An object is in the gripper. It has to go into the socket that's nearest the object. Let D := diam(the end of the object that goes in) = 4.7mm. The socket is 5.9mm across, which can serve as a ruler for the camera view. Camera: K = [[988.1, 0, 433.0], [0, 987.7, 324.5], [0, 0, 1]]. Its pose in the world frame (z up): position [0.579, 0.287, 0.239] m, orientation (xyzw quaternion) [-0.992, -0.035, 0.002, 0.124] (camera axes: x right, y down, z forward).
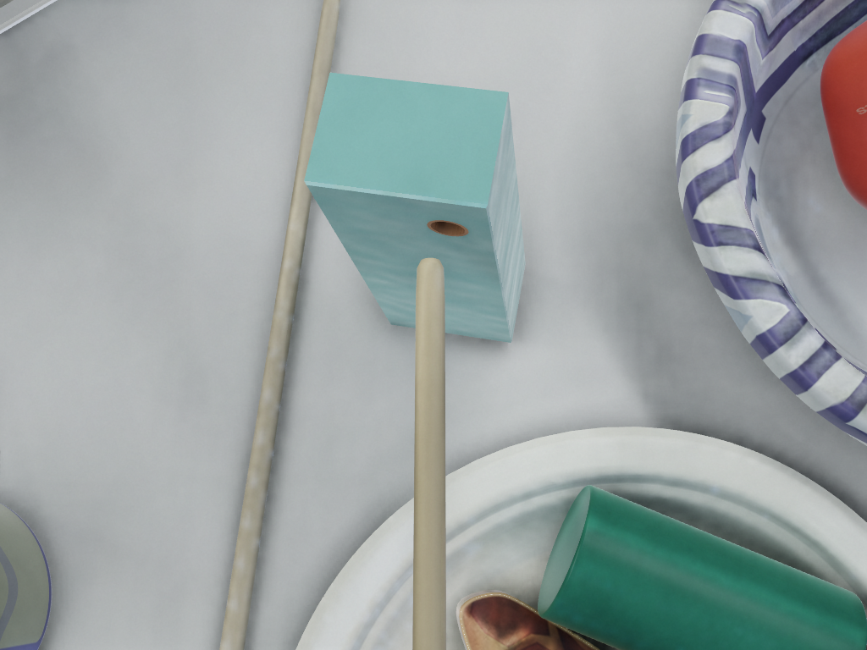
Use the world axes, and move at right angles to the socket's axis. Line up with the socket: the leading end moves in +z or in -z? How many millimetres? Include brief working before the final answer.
Move right ≈ 1.8 mm, along [0.99, -0.12, -0.05]
Move away from the camera ≈ 2.7 mm, along [-0.05, 0.01, -1.00]
z: 1.8 × -0.05 + 2.7 × -1.0 = -2.8 mm
Answer: -z, 2.8 mm

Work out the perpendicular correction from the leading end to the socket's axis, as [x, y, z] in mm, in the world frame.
[1.6, -0.2, -2.8]

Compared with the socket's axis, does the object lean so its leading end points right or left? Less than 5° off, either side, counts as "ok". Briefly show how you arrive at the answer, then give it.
Leading end at (430, 261)
50 mm back along its center line: (429, 572)
If it were straight, that would be at (369, 568)
The difference has a component of 59.2 px right
At about 6.63 px/mm, that's 59.2 / 6.63 = 8.9 mm
Its tail end leans asin(8.9 / 50) = 10° that way, so its leading end points left
Answer: left

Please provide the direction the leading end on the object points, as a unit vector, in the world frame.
[-0.07, 0.99, -0.08]

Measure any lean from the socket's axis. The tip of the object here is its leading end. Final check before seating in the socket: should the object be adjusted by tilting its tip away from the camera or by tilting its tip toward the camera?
It should be adjusted by tilting its tip 5° toward the camera.

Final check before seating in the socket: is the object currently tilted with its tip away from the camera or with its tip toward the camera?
It is tilted with its tip 5° away from the camera.

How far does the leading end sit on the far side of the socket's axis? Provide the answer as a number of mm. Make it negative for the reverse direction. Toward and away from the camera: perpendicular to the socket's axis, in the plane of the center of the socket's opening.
-2.7

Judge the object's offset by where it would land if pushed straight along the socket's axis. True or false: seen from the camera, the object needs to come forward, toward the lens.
False

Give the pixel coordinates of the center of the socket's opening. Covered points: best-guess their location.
(447, 228)

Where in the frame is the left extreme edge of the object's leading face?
(416, 261)

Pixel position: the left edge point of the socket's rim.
(430, 225)

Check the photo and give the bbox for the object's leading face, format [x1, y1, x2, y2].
[416, 256, 443, 266]

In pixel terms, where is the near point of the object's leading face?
(431, 256)

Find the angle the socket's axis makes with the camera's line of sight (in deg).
70°

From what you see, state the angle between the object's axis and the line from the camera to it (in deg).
68°

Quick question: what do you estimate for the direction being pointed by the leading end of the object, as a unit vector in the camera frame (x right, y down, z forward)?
[0.00, -0.95, 0.32]

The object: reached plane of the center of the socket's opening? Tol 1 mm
no

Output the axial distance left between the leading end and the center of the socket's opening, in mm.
7.3 mm

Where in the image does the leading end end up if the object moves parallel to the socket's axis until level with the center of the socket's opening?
(438, 220)

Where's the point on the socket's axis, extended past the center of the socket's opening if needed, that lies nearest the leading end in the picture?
(439, 268)
